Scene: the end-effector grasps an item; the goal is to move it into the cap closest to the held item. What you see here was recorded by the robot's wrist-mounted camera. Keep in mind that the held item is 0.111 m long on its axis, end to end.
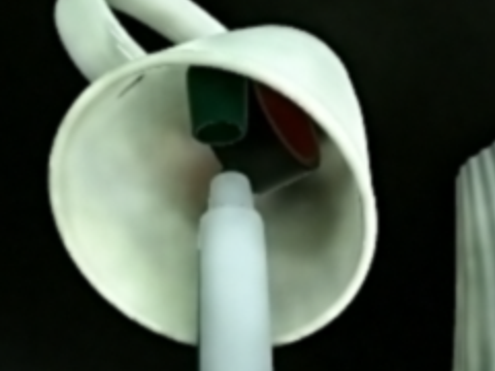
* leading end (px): (229, 164)
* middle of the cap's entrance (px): (219, 133)
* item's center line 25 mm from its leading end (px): (231, 234)
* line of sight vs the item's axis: 49°
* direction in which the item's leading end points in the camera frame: [-0.03, -0.90, 0.44]
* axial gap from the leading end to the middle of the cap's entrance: 8.8 mm
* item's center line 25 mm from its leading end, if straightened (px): (232, 245)
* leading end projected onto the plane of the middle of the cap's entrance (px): (229, 138)
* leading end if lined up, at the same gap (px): (220, 160)

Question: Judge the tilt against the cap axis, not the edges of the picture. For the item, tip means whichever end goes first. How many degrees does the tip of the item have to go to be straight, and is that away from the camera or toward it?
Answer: 17°, toward the camera

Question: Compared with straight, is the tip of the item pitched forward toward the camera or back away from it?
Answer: The tip is pitched back away from the camera.

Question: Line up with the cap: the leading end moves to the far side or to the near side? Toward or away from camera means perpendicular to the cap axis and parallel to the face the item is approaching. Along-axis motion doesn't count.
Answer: near side

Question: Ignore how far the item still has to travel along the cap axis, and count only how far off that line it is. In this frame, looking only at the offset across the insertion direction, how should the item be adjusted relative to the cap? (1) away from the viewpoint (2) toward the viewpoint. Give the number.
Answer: 2
